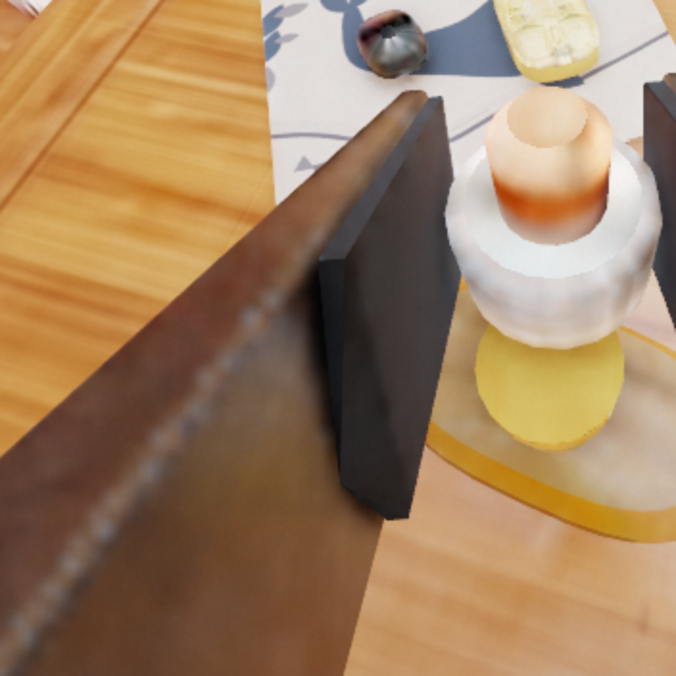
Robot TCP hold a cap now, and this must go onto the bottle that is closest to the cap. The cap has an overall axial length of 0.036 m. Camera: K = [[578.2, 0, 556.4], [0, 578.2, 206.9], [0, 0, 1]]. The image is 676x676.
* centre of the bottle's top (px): (549, 363)
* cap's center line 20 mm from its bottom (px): (552, 193)
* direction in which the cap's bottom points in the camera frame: [0.04, 0.53, 0.85]
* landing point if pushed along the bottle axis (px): (559, 274)

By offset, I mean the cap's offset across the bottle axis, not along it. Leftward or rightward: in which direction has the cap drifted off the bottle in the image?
Rightward

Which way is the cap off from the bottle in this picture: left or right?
right
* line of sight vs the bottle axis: 12 degrees
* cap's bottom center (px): (557, 259)

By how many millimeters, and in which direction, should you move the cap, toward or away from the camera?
15 mm toward the camera

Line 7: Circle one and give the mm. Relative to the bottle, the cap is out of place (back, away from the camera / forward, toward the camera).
Back, away from the camera, 15 mm
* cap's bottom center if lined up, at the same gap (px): (547, 353)
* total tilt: 6 degrees
